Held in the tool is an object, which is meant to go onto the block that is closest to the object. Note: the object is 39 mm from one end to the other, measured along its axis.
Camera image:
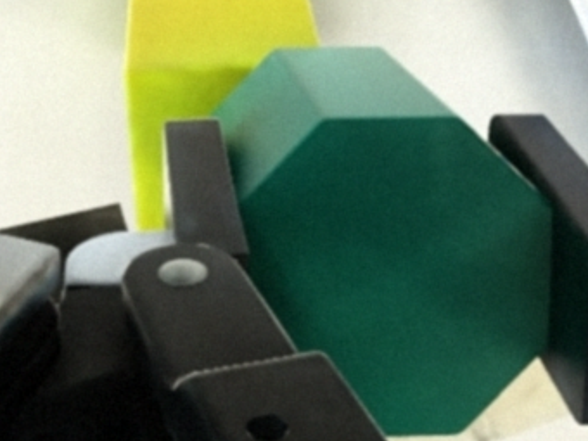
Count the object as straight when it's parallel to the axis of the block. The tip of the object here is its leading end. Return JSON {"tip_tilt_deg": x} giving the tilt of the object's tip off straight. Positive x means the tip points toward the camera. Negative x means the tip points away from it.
{"tip_tilt_deg": -14}
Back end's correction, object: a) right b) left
b
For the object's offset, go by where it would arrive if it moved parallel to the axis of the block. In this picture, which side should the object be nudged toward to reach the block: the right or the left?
It should be nudged toward the left.
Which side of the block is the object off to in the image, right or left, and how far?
Right, 14 mm
